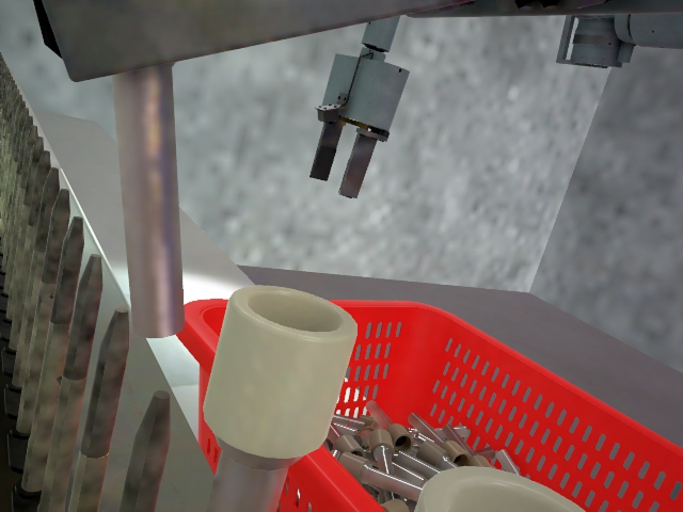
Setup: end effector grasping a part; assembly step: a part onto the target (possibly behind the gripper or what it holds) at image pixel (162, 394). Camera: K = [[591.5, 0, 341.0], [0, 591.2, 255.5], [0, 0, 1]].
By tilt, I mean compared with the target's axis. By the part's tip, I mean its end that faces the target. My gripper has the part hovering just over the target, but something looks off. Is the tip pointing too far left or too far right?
Too far right.

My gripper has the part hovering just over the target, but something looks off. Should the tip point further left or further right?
Further left.

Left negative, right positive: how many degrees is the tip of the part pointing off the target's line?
14°

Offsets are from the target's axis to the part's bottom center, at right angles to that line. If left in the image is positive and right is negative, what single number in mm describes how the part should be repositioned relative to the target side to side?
-4.0 mm

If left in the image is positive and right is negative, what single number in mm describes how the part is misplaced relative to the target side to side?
+4.0 mm

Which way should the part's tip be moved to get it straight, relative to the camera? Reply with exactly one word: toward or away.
toward
